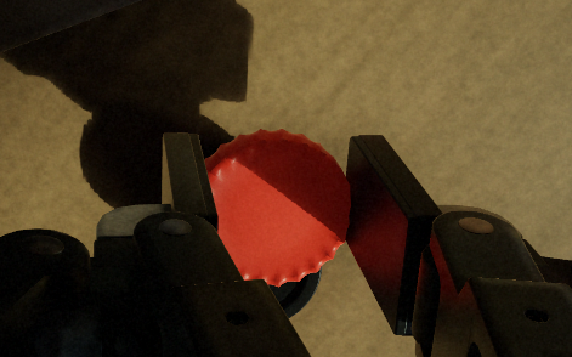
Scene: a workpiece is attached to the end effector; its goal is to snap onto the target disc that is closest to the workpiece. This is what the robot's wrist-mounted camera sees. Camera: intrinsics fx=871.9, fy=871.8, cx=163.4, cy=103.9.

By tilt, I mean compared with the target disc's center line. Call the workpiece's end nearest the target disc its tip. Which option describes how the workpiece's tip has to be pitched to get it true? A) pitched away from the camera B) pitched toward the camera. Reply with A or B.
B
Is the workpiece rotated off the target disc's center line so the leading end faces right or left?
left
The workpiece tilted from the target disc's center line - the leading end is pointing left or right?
left
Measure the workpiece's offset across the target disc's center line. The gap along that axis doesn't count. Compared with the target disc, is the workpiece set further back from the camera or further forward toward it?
Further forward
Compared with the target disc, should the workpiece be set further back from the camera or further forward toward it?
Further back
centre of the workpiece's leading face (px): [267, 201]
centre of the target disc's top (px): [245, 267]
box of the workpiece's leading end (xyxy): [187, 127, 346, 271]
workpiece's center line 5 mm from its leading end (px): [271, 213]
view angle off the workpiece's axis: 28 degrees
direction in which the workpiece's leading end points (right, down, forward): [-0.05, -0.34, 0.94]
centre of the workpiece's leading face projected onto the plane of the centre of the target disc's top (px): [266, 191]
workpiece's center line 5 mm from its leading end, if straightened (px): [267, 214]
